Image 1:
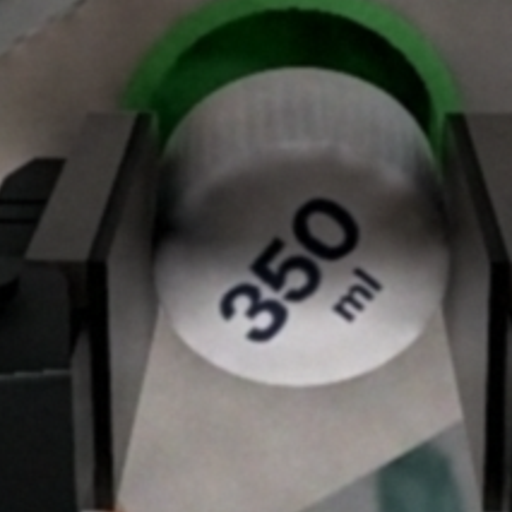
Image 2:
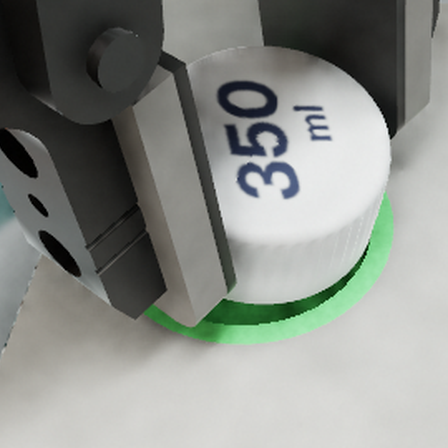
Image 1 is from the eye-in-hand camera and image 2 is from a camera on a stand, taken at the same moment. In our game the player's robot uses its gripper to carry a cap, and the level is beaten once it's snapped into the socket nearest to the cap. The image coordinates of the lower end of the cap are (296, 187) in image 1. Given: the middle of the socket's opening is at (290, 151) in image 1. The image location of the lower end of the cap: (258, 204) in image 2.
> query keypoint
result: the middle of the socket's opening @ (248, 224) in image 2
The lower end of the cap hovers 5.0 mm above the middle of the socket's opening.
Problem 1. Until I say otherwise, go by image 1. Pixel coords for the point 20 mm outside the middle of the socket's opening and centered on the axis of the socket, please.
(298, 234)
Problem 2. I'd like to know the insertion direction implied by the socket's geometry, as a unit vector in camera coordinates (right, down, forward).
[-0.04, -0.24, 0.97]
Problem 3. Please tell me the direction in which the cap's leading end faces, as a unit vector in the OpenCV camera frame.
[-0.04, -0.41, 0.91]
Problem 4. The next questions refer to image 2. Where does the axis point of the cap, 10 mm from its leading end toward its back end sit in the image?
(264, 157)
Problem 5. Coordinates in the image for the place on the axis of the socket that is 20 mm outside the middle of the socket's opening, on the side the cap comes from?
(236, 114)
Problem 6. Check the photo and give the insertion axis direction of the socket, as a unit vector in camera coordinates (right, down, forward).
[0.08, 0.64, 0.76]
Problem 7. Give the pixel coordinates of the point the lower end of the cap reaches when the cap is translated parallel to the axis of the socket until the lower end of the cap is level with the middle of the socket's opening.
(260, 229)
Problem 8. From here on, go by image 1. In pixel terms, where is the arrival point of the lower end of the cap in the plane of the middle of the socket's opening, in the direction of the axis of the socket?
(294, 167)
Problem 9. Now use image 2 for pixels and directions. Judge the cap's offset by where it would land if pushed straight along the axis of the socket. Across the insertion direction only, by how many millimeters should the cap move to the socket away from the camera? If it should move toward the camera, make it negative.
+1.1 mm
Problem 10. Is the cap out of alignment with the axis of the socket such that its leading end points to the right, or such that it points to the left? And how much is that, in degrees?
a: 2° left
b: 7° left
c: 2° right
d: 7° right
b
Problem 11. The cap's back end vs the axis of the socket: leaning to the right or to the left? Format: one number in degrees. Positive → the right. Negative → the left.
7
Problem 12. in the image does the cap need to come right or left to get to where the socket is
left
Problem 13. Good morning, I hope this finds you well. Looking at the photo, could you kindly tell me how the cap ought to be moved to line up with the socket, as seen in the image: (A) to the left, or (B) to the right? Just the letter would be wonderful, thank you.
A
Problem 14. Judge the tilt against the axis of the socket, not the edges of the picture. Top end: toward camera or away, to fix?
away
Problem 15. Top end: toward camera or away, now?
toward
